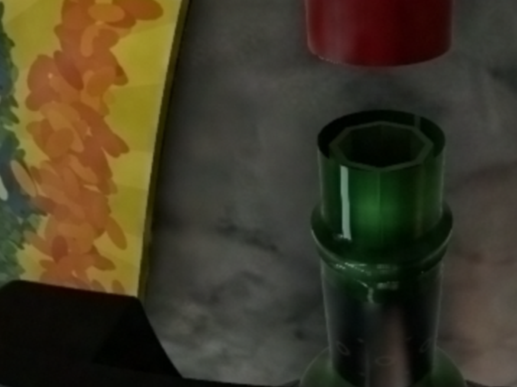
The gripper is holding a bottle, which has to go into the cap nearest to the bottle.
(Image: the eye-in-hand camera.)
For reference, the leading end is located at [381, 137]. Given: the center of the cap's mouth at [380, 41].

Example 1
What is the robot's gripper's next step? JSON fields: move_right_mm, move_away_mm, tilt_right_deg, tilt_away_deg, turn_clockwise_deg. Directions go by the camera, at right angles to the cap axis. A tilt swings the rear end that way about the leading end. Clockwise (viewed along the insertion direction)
{"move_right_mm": 0.1, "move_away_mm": 1.6, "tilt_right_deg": 0, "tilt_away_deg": 1, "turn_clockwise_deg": 0}
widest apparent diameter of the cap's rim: 139 px
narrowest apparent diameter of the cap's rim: 44 px
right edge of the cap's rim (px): [449, 40]
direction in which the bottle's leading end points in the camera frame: [-0.01, -0.88, -0.47]
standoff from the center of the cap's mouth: 17.0 mm
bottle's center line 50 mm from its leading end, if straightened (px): [383, 326]
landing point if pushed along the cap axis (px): [380, 44]
